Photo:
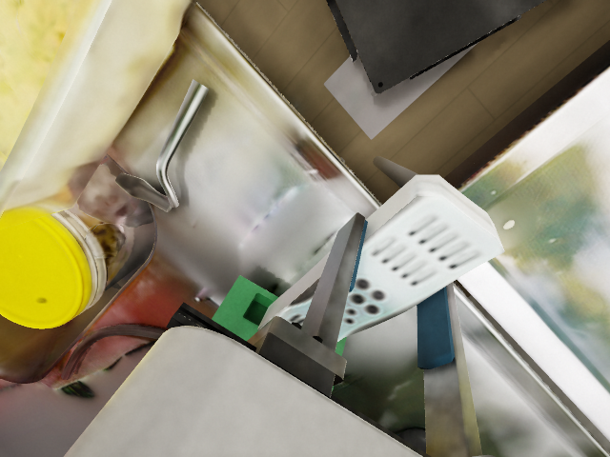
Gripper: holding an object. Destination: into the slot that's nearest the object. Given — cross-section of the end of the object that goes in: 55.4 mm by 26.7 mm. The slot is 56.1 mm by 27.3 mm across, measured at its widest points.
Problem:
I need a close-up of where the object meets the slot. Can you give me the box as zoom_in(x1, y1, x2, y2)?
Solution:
zoom_in(200, 87, 570, 457)
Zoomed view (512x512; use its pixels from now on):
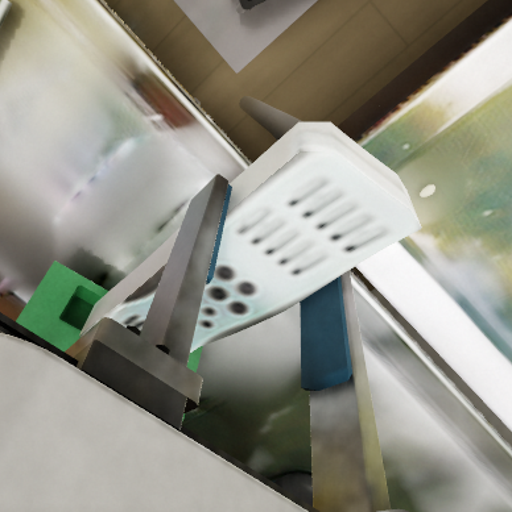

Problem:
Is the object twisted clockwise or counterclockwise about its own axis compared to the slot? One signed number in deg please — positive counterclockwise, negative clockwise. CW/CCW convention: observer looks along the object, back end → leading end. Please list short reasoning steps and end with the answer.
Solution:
Across its leading end, its midline runs from [86, 319] to [157, 364]
Matched to the slot, that would run from [86, 319] to [157, 365]
So it's rolled about 1° counterclockwise
=> 1

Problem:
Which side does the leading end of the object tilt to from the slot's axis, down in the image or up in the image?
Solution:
down

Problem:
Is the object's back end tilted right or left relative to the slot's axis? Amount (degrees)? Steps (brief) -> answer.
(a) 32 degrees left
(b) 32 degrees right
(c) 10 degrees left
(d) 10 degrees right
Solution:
Leading end at [122, 342]
50 mm back along its center line: [168, 310]
If it were straight, that would be at [155, 315]
The difference has a component of 14.5 px right
At about 1.68 px/mm, that's 14.5 / 1.68 = 8.6 mm
Its back end leans asin(8.6 / 50) = 10° that way, so its leading end points left
=> d

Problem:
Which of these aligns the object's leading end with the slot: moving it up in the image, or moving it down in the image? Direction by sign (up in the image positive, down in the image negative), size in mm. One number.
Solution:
14.0

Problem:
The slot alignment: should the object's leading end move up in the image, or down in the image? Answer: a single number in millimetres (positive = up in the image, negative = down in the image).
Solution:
14.0

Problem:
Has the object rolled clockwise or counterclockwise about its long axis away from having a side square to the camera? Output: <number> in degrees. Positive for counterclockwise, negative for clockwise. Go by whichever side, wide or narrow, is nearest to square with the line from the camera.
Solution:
31

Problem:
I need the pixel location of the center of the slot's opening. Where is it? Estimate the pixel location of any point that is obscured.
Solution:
[106, 321]

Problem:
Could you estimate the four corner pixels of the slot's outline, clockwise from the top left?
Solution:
[78, 283], [149, 324], [135, 361], [58, 318]

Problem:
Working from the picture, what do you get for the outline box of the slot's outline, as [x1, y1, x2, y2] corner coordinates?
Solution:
[58, 283, 149, 361]

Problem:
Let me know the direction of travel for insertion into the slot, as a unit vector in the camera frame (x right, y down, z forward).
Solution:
[-0.39, 0.55, 0.73]

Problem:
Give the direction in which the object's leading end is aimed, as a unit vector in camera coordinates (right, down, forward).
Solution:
[-0.54, 0.58, 0.61]

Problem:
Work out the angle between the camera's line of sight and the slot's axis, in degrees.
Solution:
26 degrees

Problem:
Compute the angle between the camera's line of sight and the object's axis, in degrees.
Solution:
37 degrees

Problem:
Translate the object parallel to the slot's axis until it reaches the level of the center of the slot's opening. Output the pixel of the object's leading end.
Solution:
[119, 345]

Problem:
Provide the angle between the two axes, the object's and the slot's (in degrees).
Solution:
11 degrees
